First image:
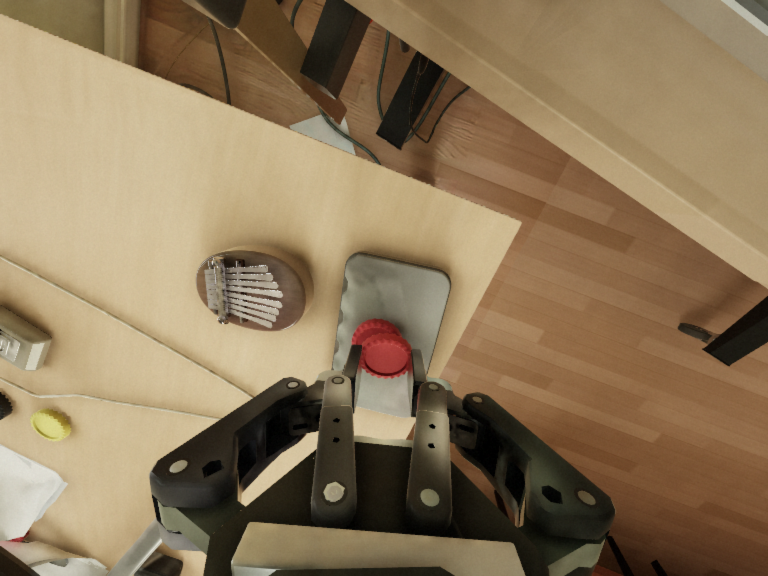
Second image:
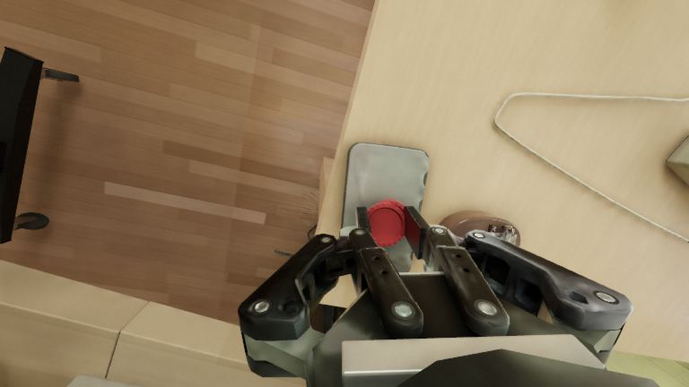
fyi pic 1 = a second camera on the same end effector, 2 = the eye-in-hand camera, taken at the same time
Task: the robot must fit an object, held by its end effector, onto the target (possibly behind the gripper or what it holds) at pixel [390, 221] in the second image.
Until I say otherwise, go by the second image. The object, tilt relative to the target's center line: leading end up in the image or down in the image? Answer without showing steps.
down
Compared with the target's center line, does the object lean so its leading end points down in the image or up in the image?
down
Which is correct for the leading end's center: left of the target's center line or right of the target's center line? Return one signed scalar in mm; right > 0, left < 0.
-6.7
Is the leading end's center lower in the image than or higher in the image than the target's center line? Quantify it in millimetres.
0.3 mm higher
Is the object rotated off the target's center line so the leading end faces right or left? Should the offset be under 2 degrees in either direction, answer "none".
right
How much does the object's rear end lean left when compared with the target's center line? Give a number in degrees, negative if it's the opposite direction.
5.0
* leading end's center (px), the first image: [386, 352]
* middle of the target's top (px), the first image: [376, 346]
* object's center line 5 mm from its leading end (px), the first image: [385, 358]
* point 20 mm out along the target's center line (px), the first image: [371, 364]
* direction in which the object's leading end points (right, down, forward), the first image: [0.04, -0.53, 0.85]
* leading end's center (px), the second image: [383, 223]
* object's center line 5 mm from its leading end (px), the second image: [384, 224]
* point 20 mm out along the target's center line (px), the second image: [398, 231]
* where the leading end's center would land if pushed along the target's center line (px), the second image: [381, 220]
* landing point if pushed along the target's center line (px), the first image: [387, 348]
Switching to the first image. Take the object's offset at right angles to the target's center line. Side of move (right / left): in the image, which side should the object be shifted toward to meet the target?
Left
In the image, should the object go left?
Yes
